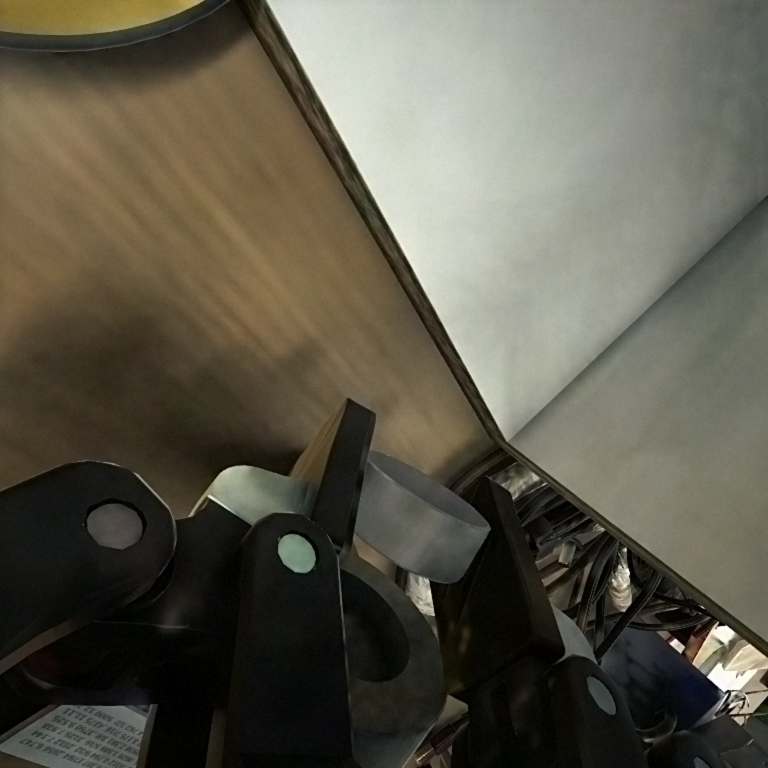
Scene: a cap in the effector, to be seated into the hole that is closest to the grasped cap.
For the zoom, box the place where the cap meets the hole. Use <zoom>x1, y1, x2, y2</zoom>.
<zoom>160, 428, 500, 768</zoom>
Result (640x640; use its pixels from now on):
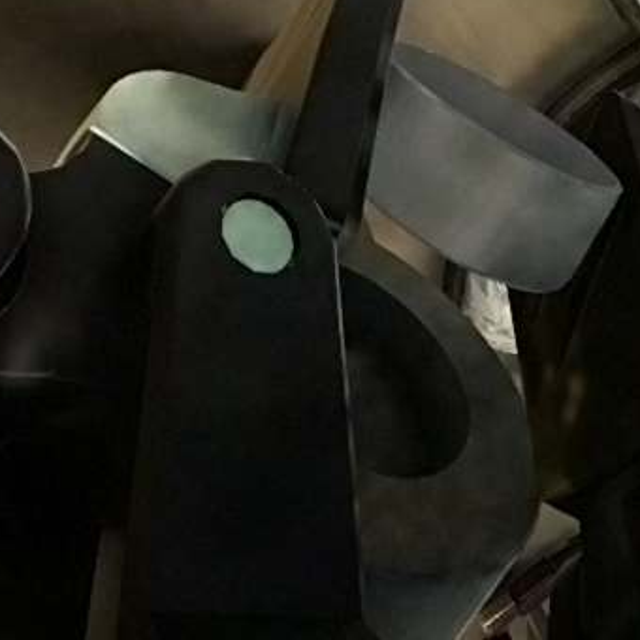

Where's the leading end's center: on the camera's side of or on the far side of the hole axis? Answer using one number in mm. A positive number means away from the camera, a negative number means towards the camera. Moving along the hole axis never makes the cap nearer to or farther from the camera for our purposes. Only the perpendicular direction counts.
0

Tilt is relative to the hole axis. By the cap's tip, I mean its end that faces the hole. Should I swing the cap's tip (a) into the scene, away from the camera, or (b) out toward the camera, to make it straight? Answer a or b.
a
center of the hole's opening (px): (351, 352)
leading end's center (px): (443, 208)
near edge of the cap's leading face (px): (417, 246)
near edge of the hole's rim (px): (299, 432)
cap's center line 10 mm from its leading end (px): (493, 123)
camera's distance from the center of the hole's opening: 10.4 cm
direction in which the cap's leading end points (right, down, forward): [-0.50, 0.87, 0.03]
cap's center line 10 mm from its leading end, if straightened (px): (495, 128)
